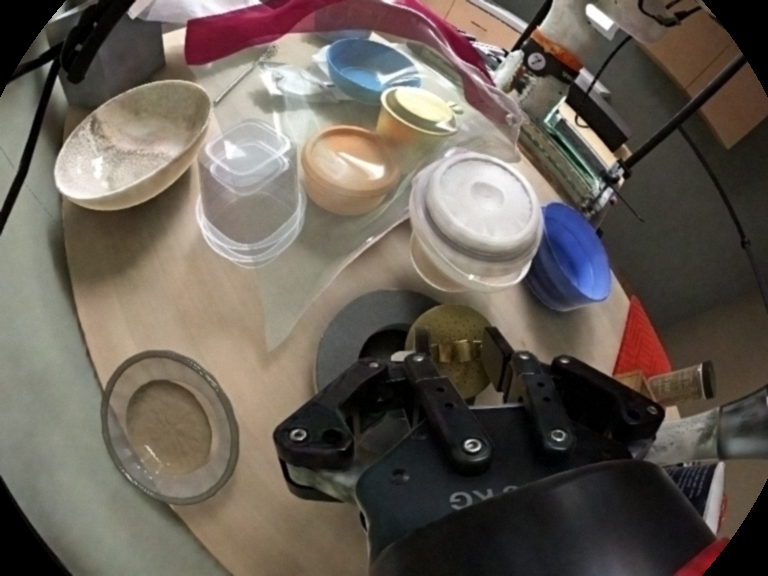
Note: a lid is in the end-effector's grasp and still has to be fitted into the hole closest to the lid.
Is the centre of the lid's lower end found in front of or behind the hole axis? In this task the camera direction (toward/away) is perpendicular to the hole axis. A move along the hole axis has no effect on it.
behind
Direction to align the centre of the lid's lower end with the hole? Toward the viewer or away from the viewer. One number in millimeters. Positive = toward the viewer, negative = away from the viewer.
26
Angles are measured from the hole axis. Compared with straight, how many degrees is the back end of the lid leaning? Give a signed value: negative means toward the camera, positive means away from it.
-20.6°
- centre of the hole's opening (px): [405, 370]
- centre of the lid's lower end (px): [453, 352]
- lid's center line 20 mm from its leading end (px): [460, 349]
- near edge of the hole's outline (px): [359, 385]
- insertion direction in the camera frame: [-0.30, 0.37, 0.88]
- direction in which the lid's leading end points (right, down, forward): [0.04, 0.30, 0.95]
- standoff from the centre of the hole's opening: 16 mm
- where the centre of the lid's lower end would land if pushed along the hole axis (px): [440, 356]
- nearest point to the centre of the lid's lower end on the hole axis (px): [416, 367]
